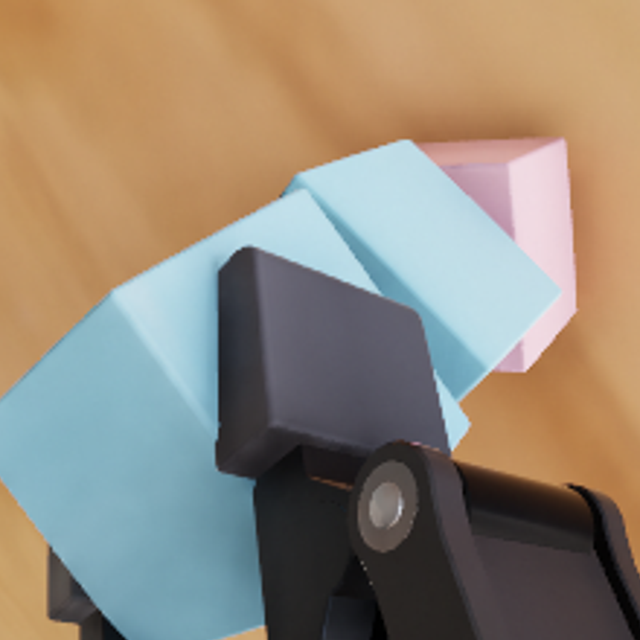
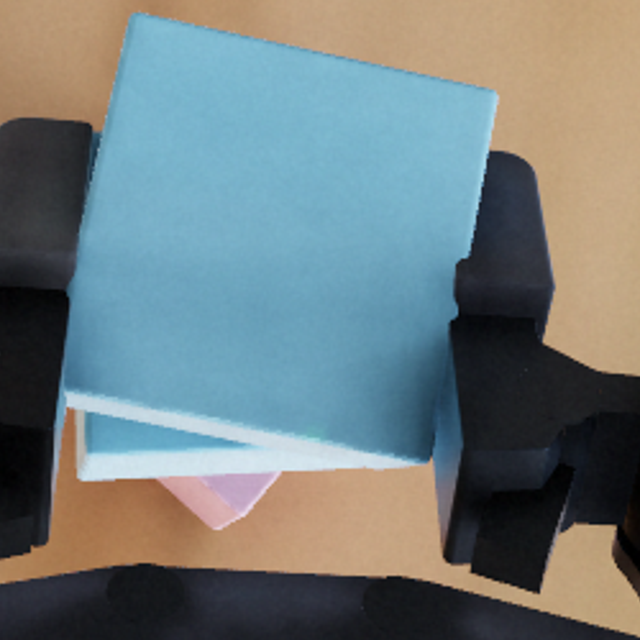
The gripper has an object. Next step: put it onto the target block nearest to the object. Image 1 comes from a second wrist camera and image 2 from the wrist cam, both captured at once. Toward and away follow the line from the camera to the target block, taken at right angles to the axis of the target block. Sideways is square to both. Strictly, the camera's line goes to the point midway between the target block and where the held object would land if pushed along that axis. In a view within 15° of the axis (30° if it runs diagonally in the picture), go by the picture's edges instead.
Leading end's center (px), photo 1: [295, 365]
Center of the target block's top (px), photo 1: [317, 354]
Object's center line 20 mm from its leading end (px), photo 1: [191, 453]
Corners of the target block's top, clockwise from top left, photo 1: [294, 170], [493, 368], [337, 515], [174, 343]
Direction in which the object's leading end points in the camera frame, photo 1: [0.50, -0.45, 0.74]
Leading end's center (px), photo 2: [253, 272]
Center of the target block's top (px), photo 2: [246, 284]
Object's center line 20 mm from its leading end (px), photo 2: [269, 248]
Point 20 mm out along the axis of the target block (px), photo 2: [272, 246]
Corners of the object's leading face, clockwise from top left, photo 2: [127, 80], [444, 148], [383, 471], [53, 404]
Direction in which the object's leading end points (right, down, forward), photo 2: [-0.13, 0.23, 0.96]
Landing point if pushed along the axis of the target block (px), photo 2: [248, 281]
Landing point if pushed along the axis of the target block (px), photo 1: [316, 351]

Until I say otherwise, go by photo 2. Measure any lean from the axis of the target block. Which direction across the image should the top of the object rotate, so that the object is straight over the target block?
Right

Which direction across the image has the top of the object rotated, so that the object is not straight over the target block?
Left

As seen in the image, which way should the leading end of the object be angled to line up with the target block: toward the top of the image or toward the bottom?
bottom

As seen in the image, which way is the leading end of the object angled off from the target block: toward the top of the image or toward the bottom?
top

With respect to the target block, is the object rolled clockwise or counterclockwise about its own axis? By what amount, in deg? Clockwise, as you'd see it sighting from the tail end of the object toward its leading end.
14 degrees clockwise

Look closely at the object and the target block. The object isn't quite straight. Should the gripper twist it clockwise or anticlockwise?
anticlockwise

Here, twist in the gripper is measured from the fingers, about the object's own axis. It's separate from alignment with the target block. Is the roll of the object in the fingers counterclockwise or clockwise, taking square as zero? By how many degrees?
8 degrees clockwise

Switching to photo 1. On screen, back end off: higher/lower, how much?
Lower, 4°
